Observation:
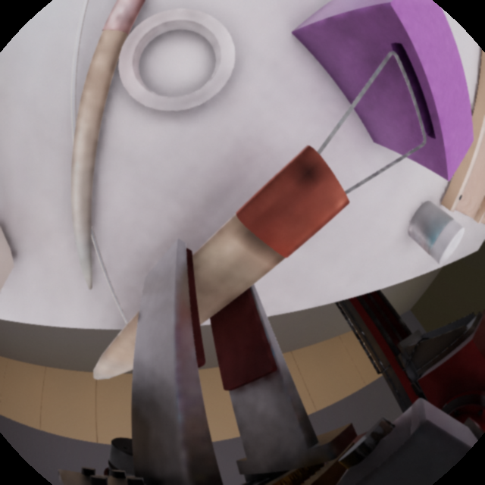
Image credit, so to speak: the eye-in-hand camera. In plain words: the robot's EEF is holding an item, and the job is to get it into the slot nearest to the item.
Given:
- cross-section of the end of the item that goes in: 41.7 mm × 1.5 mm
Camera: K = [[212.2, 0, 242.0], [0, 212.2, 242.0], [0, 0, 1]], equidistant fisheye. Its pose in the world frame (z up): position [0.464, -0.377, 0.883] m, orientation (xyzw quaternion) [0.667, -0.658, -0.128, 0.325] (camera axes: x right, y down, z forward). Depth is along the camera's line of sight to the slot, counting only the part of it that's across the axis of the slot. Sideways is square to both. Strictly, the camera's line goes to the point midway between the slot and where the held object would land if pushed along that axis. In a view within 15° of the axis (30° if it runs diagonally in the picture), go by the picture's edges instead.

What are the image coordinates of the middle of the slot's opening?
(418, 95)

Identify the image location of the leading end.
(415, 99)

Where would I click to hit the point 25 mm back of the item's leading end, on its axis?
(378, 134)

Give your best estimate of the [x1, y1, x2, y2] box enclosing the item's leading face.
[394, 49, 426, 141]

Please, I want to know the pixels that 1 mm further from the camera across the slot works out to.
1.5

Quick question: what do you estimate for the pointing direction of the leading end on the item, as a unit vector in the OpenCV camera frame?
[0.70, -0.64, -0.31]

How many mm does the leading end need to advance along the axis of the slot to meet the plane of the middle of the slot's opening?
2.8 mm

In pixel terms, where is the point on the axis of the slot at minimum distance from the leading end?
(415, 99)

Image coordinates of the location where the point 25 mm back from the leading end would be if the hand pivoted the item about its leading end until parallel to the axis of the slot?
(382, 140)

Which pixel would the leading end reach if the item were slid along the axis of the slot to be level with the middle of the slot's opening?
(418, 95)

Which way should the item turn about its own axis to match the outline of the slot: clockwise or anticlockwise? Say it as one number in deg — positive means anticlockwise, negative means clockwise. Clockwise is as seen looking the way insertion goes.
-3

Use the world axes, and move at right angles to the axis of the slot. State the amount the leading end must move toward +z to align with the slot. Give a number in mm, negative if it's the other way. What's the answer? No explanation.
0.3

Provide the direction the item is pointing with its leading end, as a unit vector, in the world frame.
[0.76, -0.64, 0.03]

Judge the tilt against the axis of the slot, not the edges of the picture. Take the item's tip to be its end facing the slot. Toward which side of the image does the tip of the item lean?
Right

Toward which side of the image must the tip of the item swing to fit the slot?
Left

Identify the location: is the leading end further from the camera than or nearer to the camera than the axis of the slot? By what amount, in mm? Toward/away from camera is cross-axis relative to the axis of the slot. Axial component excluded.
0.3 mm further

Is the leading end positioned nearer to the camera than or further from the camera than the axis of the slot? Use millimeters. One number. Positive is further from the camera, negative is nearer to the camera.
0.3

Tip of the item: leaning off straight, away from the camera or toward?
Away
